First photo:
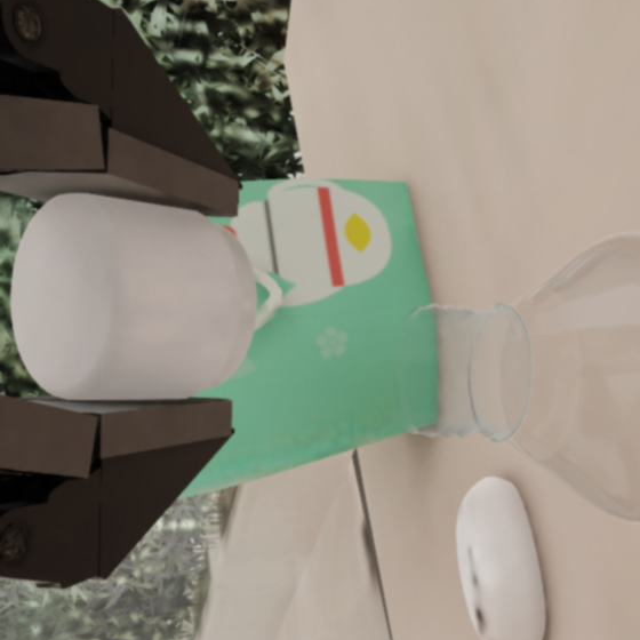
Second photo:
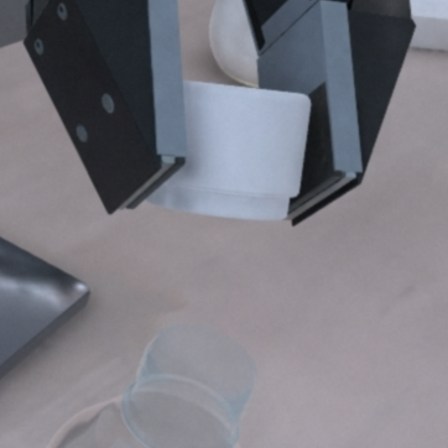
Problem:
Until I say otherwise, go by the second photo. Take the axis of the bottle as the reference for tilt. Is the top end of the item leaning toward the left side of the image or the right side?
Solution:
Left side
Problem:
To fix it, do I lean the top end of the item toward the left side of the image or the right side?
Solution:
Right side
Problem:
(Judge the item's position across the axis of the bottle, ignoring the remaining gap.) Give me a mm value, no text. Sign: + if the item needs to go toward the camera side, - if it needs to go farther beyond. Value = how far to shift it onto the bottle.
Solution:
-3.7
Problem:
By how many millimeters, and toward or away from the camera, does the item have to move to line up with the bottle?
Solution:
3.7 mm away from the camera.
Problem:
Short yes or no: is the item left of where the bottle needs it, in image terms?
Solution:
Yes
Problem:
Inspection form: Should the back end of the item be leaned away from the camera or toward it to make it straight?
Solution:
The back end should be leaned 23° toward the camera.
